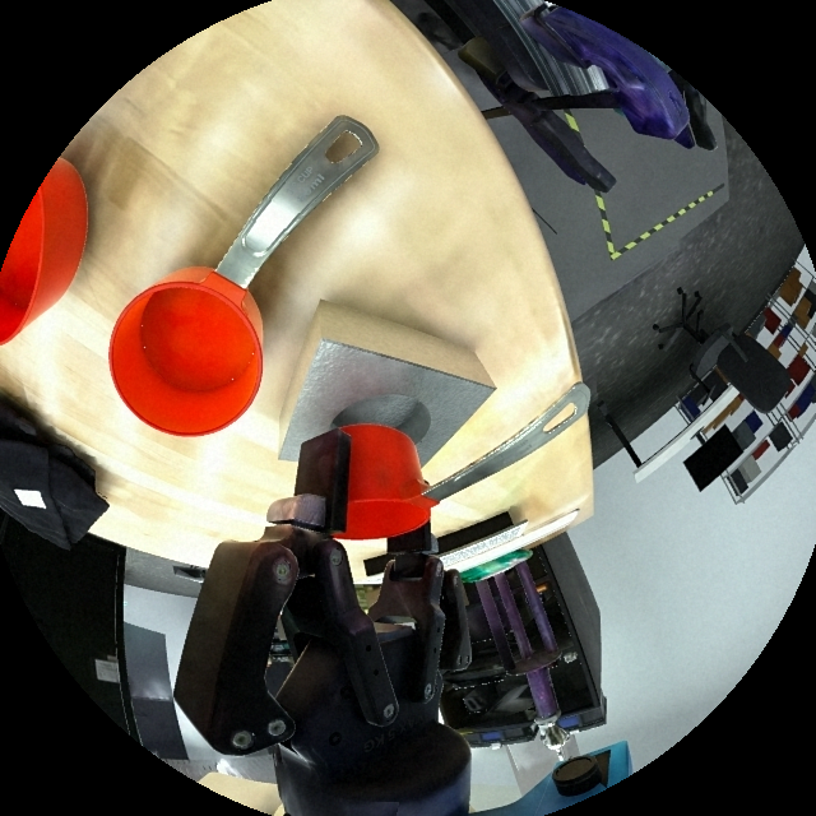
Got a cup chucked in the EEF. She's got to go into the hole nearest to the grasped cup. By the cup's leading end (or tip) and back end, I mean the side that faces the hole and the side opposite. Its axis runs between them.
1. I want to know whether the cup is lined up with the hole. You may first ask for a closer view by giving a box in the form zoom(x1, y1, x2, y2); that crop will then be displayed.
zoom(200, 340, 440, 580)
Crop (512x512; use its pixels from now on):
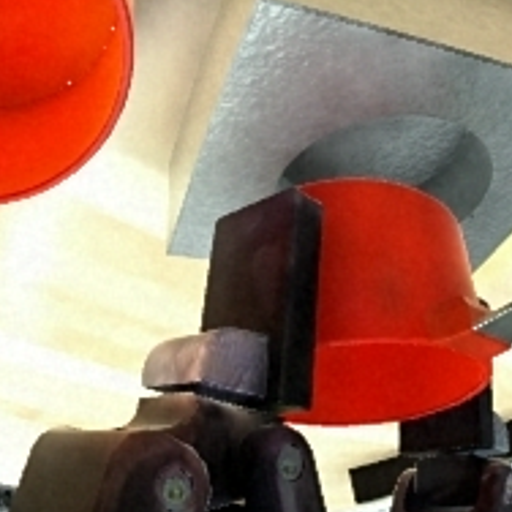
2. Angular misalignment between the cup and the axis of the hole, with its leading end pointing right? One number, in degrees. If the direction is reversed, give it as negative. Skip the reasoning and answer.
6
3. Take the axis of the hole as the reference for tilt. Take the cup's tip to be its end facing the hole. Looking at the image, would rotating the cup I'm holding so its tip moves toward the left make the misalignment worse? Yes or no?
No
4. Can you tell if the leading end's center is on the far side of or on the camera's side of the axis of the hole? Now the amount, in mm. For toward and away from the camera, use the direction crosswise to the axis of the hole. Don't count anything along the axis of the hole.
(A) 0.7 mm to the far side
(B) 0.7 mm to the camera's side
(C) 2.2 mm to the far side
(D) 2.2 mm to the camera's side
D
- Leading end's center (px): [346, 242]
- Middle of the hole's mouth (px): [385, 194]
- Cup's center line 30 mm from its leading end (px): [357, 368]
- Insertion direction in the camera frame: [-0.24, -0.74, 0.63]
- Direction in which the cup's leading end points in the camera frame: [-0.15, -0.76, 0.64]
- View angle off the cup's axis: 58°
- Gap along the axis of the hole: 12.3 mm
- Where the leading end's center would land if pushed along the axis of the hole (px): [338, 198]
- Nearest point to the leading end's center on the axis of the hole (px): [395, 237]
